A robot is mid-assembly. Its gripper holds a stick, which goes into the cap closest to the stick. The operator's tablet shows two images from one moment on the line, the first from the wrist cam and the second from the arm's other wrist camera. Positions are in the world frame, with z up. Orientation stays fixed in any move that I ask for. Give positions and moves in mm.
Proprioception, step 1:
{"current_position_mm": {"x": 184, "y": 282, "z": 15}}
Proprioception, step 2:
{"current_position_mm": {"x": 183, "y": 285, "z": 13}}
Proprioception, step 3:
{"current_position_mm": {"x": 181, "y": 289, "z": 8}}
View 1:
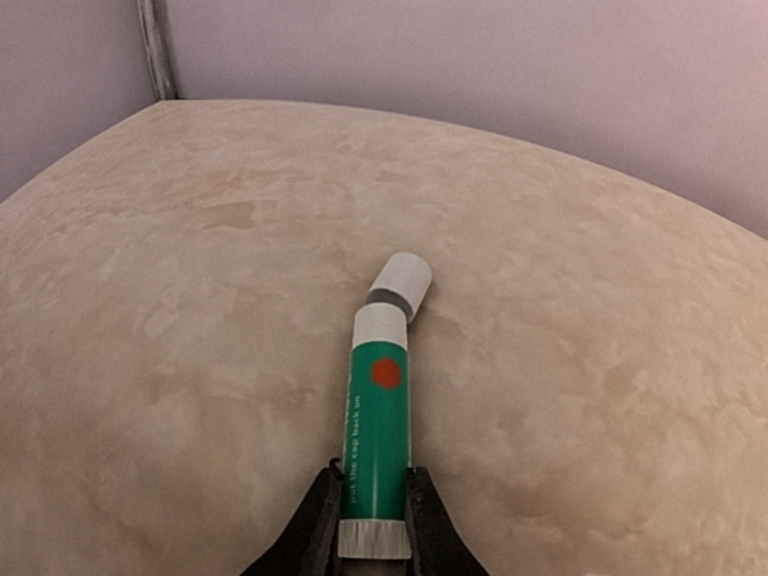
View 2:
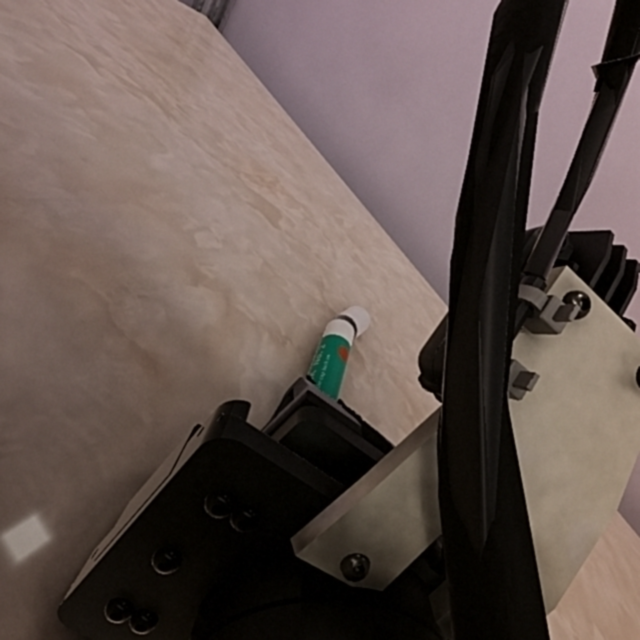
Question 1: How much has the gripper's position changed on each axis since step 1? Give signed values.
{"x": -3, "y": 7, "z": -7}
